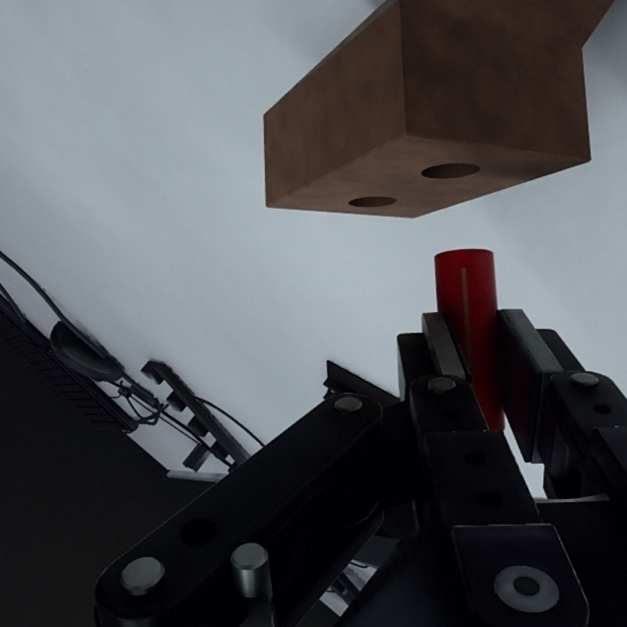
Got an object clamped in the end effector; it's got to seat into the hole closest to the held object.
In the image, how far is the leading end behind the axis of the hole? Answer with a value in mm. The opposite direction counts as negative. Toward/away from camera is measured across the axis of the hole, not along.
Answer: -10.5
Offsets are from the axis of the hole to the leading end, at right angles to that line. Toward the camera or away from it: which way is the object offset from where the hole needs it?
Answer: Toward
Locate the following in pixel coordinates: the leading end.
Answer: (463, 254)
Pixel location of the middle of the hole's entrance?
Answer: (450, 171)
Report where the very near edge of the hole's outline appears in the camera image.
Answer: (449, 163)
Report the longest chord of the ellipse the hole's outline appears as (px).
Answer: 59
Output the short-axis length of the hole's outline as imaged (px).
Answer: 15
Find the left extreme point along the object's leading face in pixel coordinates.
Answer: (433, 256)
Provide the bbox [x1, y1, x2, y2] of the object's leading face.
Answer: [433, 248, 493, 260]
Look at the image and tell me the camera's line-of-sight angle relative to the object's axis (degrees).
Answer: 79
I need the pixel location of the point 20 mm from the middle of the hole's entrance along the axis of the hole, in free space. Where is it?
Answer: (454, 241)
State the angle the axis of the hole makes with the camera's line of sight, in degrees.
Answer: 75
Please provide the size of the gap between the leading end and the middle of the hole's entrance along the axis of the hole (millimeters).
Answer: 25.2
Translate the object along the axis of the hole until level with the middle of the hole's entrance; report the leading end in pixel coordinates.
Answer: (457, 160)
